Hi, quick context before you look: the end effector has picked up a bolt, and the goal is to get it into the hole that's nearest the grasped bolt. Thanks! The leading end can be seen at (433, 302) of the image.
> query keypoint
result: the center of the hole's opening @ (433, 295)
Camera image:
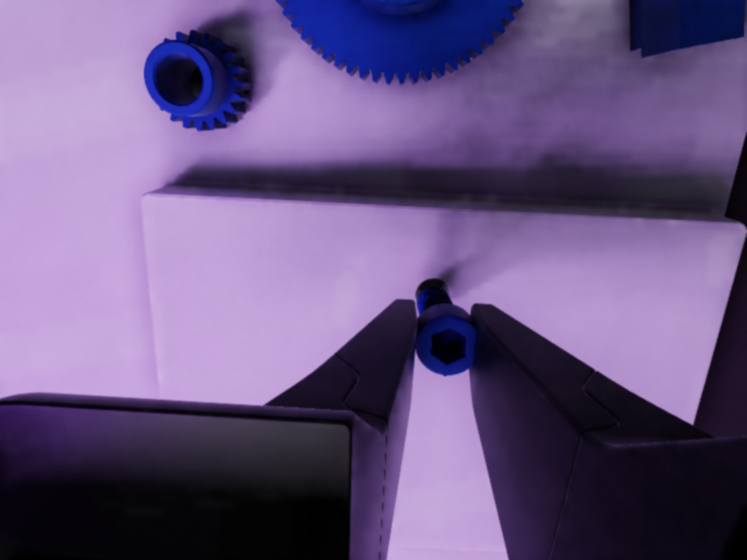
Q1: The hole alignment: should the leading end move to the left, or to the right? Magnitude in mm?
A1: 0 mm
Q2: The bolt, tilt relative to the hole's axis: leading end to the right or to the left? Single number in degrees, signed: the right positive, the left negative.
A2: 0
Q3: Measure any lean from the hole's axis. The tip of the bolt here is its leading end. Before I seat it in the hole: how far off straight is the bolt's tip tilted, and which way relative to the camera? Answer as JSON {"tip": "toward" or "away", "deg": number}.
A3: {"tip": "away", "deg": 3}
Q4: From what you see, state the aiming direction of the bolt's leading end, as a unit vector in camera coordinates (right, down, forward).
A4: [0.05, -0.26, 0.96]
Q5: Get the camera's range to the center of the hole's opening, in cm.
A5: 13.2 cm
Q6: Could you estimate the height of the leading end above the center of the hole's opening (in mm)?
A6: 5
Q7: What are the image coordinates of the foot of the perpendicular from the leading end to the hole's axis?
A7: (435, 302)
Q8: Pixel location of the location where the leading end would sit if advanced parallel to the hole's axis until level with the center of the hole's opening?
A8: (431, 295)
